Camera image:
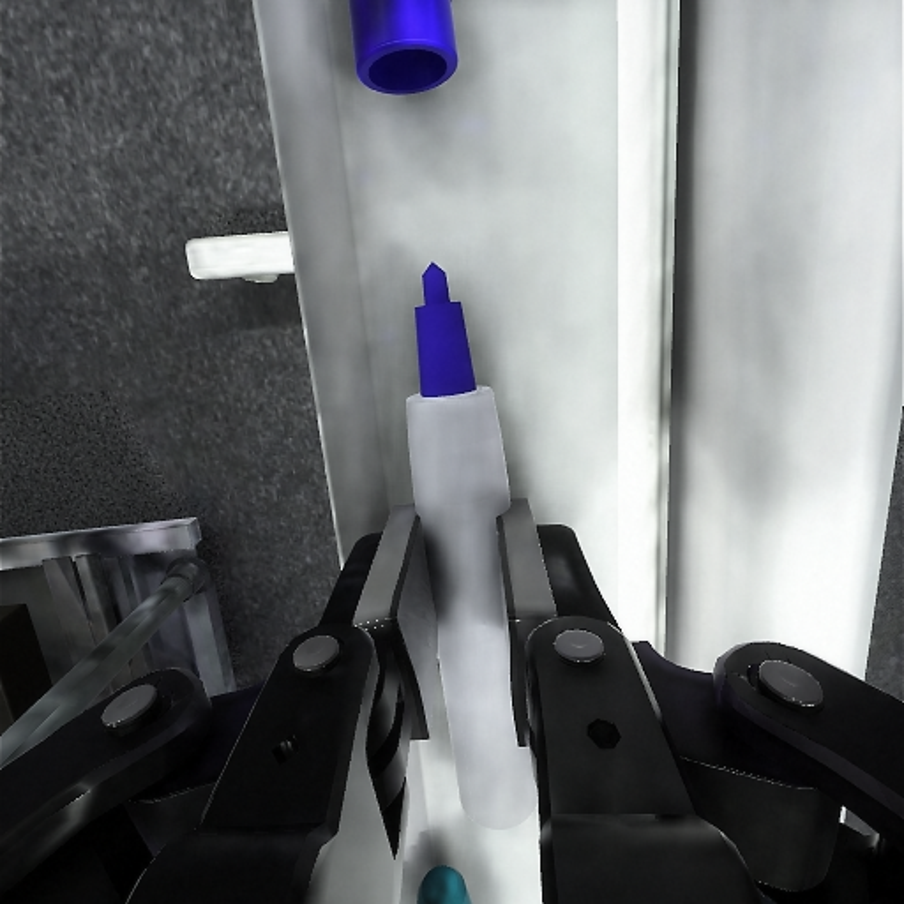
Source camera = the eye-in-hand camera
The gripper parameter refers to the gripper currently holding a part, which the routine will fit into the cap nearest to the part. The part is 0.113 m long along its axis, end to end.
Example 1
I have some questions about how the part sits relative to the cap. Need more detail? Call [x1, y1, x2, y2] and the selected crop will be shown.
[130, 0, 670, 540]
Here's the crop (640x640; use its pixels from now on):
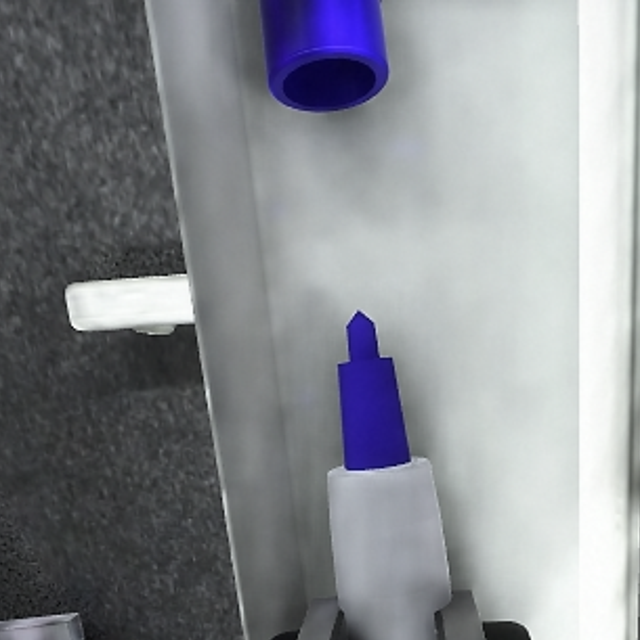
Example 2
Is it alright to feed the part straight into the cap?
No. Move the part 1.9 mm to the near side. Then push it straight in.
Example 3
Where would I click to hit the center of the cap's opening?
(329, 84)
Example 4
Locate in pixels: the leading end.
(358, 309)
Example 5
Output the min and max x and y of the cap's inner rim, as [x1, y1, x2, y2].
[282, 58, 376, 107]
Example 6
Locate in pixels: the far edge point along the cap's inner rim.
(332, 107)
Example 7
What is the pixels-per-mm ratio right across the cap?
7.9
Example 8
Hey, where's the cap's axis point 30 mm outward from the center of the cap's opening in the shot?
(359, 333)
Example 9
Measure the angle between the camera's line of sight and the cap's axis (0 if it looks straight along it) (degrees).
66 degrees
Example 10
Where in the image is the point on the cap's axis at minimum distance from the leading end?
(356, 308)
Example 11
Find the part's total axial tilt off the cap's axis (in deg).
1 degree
